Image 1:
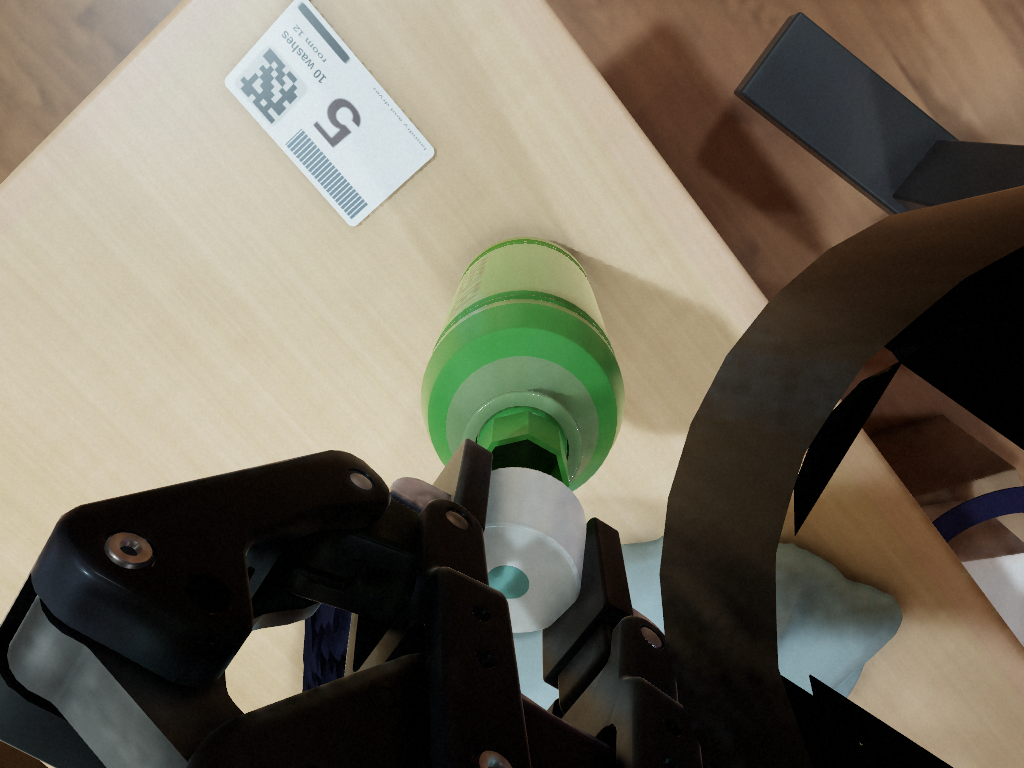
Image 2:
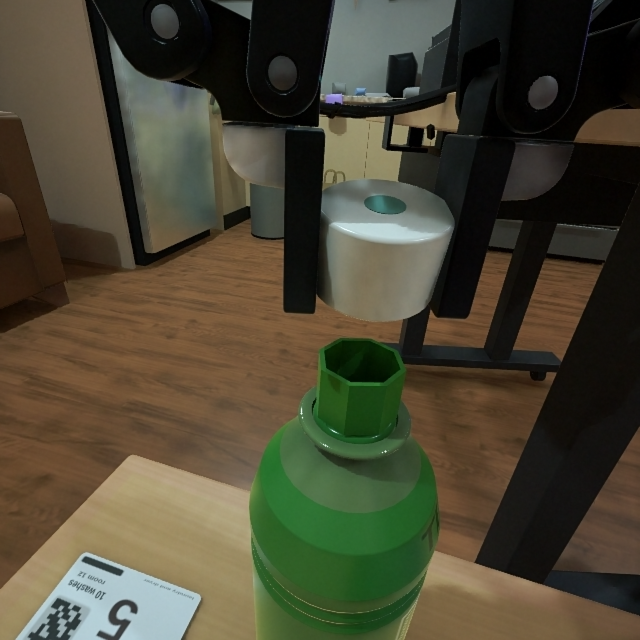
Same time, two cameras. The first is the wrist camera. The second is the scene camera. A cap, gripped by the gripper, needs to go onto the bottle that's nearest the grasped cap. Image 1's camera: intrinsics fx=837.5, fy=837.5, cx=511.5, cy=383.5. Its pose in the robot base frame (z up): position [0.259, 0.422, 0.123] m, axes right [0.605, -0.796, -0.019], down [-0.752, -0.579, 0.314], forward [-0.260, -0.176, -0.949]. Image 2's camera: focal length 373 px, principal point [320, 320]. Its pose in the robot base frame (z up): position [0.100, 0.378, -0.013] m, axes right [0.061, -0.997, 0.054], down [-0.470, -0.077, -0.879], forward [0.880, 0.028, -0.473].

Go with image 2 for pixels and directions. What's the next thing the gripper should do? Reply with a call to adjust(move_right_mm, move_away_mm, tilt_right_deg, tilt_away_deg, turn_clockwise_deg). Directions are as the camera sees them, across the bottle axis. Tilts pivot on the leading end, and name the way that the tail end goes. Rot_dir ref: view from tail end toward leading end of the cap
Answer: adjust(0.1, -0.3, -2, 13, 0)

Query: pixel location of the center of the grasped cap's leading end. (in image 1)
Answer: [521, 519]

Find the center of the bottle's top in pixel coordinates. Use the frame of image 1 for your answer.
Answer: [521, 478]

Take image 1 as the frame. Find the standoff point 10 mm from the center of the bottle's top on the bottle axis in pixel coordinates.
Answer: [520, 496]

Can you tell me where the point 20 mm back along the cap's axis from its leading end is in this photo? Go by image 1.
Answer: [508, 580]

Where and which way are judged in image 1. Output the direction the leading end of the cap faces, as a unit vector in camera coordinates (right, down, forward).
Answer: [0.14, -0.49, 0.86]

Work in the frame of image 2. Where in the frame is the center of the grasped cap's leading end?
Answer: [370, 283]

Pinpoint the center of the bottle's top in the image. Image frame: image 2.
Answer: [361, 359]

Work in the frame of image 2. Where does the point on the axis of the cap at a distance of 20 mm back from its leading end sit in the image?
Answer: [384, 207]

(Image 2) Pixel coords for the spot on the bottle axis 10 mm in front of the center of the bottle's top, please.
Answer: [365, 328]

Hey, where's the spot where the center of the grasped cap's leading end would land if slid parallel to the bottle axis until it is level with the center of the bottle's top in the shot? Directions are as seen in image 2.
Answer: [361, 359]

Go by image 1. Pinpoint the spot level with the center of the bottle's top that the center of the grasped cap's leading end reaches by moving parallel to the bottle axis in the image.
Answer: [521, 477]

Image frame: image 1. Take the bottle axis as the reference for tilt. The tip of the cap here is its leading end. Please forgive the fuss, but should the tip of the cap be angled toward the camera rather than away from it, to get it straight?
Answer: No
